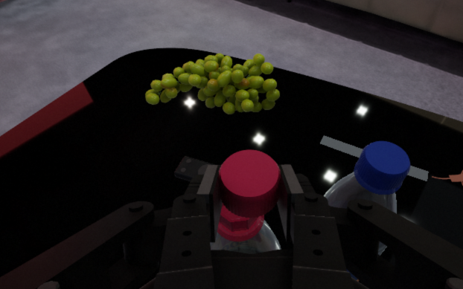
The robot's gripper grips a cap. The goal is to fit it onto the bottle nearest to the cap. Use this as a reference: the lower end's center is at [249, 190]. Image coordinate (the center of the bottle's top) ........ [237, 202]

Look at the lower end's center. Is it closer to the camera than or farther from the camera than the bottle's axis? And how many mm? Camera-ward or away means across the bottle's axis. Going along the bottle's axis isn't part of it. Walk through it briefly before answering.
Lower end at [249, 190], bottle at [237, 202]
Gap along the axis ≈ 22.7 mm
Pushed straight on, it lands at [250, 211]
Its miss has a component of 10.2 px closer to the camera
Scale that way ≈ 1.59 px/mm
Offset = 10.2 / 1.59 = 6.4 mm
=> Closer, 6.4 mm

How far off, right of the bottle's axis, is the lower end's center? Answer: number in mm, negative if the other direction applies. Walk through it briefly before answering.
Lower end at [249, 190], bottle at [237, 202]
Gap along the axis ≈ 22.7 mm
Pushed straight on, it lands at [250, 211]
Its miss has a component of 12.6 px right
Scale that way ≈ 1.76 px/mm
Offset = 12.6 / 1.76 = 7.2 mm
=> +7.2
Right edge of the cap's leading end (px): [279, 188]
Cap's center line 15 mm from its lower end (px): [249, 173]
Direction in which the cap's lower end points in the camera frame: [0.01, 0.69, 0.73]
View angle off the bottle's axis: 29 deg
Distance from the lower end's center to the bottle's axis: 9.6 mm
